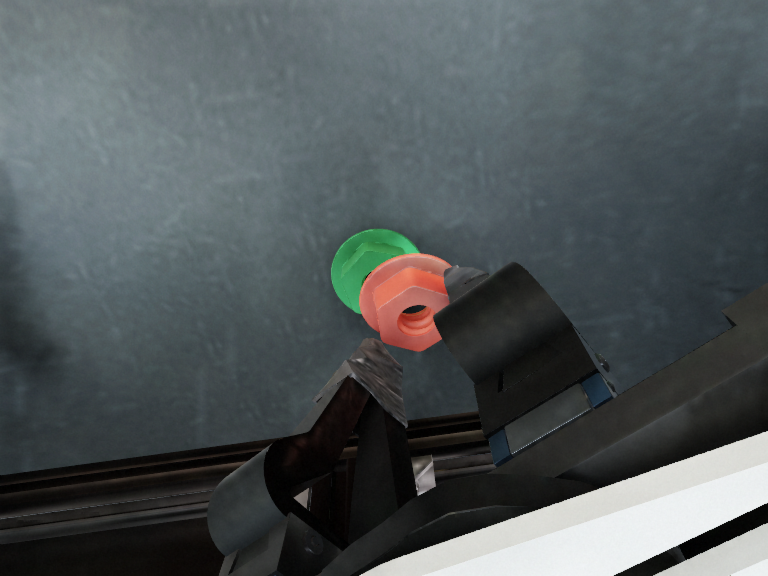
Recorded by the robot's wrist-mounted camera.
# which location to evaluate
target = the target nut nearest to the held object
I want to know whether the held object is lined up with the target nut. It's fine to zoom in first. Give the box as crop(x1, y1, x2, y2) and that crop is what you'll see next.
crop(290, 120, 540, 370)
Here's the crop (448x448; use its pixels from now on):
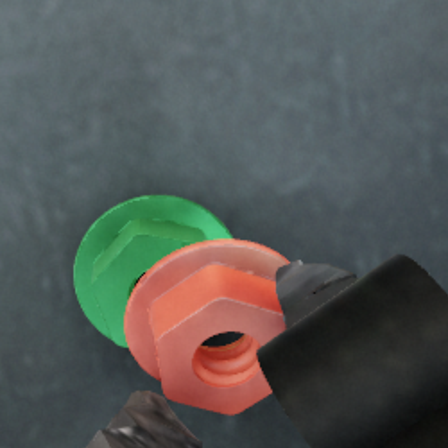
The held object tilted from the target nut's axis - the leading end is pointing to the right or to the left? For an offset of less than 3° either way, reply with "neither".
neither
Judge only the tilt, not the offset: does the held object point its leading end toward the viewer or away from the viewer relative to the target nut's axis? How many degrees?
Toward, 14.0°
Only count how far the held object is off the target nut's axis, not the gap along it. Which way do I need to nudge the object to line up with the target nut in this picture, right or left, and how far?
Left, 10.1 mm
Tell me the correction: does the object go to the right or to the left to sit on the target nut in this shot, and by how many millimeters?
To the left, 10.1 millimeters
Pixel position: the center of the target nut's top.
(159, 297)
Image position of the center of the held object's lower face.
(217, 316)
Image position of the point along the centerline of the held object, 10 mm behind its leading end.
(225, 350)
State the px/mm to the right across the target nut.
5.2
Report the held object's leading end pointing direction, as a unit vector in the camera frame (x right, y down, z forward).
[-0.10, -0.58, 0.81]
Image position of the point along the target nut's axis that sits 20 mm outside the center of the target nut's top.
(164, 340)
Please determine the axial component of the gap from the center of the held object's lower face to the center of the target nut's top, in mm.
10.7 mm
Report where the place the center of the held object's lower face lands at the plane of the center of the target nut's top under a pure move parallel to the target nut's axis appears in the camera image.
(212, 295)
